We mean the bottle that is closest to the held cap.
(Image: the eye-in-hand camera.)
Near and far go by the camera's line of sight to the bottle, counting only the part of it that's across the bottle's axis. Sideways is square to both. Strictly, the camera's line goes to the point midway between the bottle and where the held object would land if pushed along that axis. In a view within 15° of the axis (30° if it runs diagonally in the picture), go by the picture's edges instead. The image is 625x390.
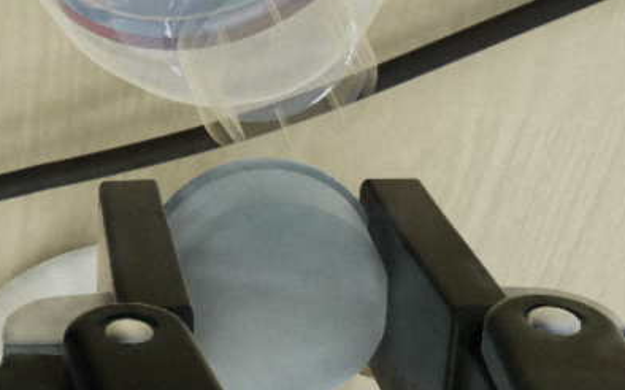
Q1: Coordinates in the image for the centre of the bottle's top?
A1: x=289, y=92

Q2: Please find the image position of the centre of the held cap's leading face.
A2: x=257, y=266

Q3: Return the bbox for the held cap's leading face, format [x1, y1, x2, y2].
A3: [139, 156, 376, 370]

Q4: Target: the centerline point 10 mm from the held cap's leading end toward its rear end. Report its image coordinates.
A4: x=272, y=305

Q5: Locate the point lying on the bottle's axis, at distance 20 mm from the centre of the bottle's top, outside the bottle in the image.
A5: x=332, y=190

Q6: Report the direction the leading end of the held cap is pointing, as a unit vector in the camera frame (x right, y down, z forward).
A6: [-0.02, -0.37, 0.93]

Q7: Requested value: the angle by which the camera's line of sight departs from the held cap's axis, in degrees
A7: 28°

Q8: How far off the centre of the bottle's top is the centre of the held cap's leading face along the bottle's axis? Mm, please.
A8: 30 mm

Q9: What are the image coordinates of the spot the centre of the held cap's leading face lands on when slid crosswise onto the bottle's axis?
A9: x=356, y=247

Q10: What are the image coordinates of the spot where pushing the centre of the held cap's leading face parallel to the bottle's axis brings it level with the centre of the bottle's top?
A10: x=201, y=109

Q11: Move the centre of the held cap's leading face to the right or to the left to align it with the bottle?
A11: right

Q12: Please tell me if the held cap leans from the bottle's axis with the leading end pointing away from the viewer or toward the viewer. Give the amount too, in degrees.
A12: away, 21°
